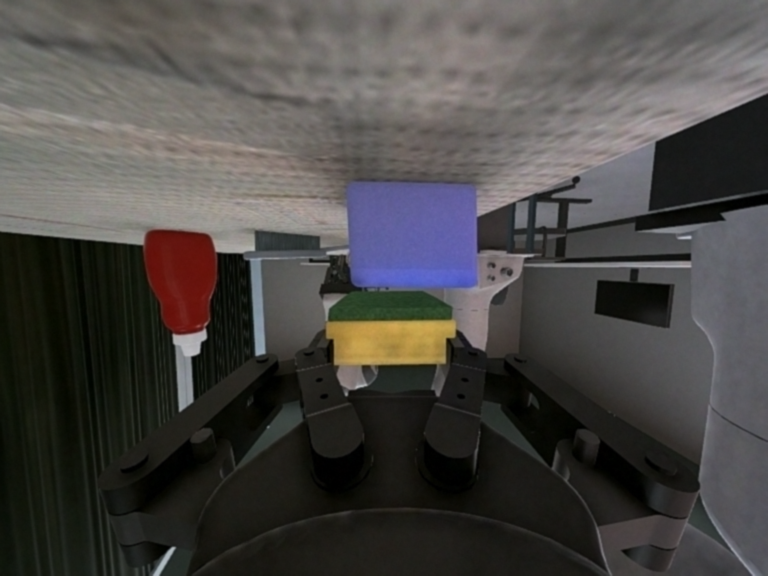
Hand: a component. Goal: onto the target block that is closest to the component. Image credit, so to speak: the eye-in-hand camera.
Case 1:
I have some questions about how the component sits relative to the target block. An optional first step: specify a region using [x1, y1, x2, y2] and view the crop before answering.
[230, 160, 540, 470]
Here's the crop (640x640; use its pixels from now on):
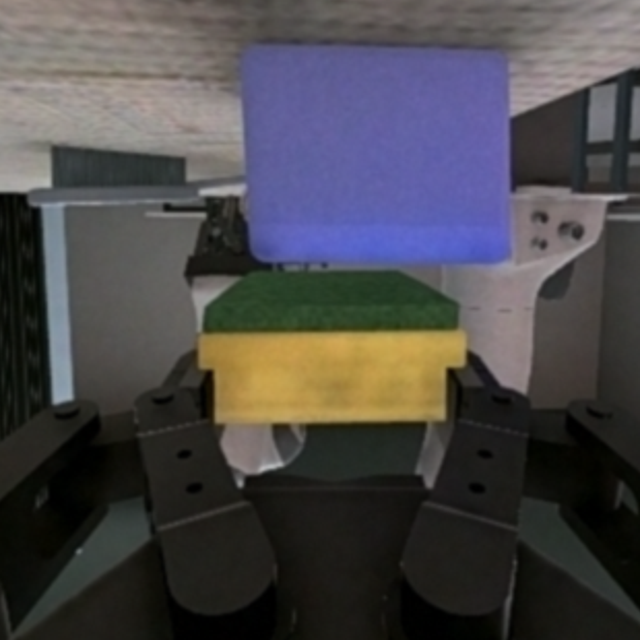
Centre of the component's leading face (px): [327, 283]
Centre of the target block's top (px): [368, 256]
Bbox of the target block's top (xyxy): [255, 249, 517, 266]
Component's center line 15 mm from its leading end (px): [327, 325]
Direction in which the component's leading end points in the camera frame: [-0.01, -1.00, -0.08]
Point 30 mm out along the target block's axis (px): [366, 346]
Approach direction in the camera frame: [0.01, -1.00, -0.09]
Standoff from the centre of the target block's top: 10.3 mm
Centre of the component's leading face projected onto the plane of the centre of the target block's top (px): [327, 253]
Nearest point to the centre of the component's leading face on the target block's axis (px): [367, 287]
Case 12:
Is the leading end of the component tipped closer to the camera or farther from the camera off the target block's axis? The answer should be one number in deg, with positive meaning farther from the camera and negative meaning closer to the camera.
0
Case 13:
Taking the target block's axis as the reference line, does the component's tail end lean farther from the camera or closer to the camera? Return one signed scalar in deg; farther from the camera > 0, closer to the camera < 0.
0
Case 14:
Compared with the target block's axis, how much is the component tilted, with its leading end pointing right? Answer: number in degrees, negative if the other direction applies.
-1
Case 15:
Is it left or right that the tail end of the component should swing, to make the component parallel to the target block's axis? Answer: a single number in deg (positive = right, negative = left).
-1
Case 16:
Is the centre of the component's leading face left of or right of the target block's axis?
Left
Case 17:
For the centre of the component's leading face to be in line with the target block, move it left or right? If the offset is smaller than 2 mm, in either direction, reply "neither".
Right
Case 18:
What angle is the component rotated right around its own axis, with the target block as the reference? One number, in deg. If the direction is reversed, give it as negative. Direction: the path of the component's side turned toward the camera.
-2
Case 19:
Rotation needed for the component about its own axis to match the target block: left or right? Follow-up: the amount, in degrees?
2° right
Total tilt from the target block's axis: 1°
